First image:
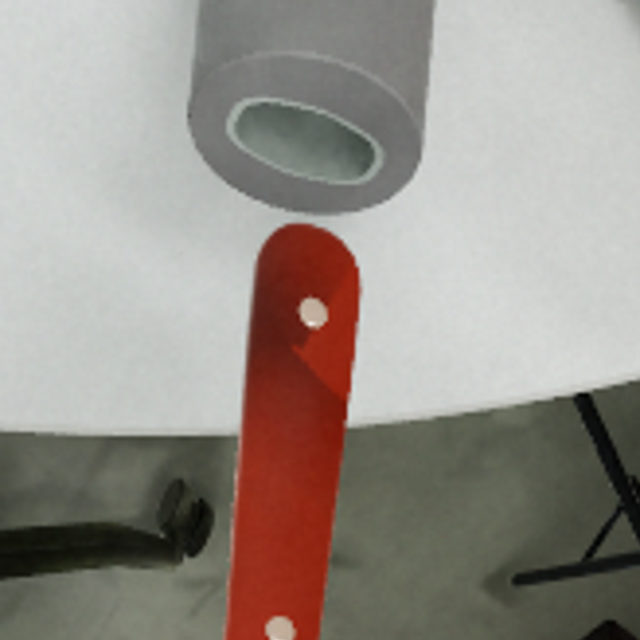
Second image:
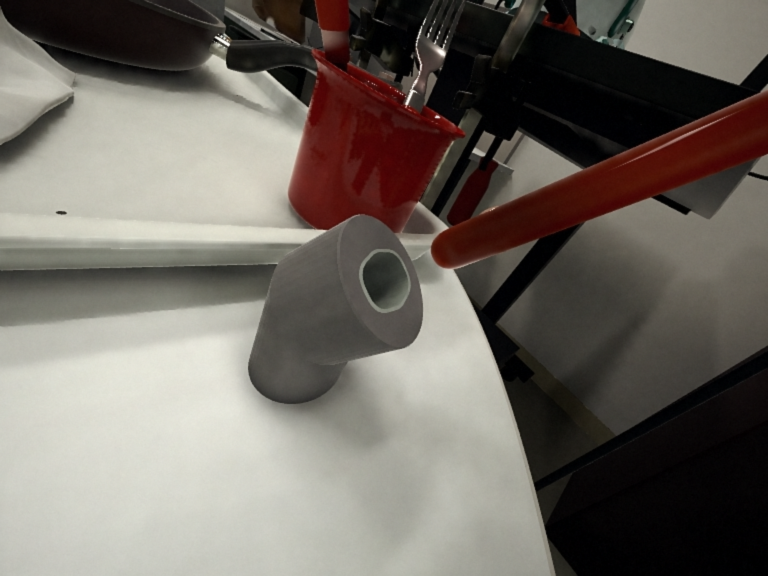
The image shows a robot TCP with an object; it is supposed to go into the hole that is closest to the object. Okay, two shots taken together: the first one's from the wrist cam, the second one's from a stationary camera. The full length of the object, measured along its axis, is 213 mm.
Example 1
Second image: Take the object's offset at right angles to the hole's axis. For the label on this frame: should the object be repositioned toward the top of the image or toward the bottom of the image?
Bottom
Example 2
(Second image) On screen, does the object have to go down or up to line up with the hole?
Down
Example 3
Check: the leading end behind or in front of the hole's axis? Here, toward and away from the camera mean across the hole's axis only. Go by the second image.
behind
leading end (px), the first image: (312, 229)
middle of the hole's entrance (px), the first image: (305, 143)
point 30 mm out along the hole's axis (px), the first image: (289, 325)
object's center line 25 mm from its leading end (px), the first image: (297, 381)
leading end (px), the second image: (434, 255)
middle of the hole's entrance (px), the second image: (388, 278)
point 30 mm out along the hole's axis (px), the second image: (497, 236)
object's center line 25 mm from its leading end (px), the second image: (538, 213)
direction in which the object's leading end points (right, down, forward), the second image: [-0.79, 0.30, 0.53]
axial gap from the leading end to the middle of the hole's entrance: 14.1 mm
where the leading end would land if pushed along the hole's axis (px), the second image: (389, 273)
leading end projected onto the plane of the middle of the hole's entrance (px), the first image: (320, 143)
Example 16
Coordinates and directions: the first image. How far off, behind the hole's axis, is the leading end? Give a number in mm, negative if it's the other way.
-0.4
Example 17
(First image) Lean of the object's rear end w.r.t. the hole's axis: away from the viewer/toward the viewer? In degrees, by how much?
0°
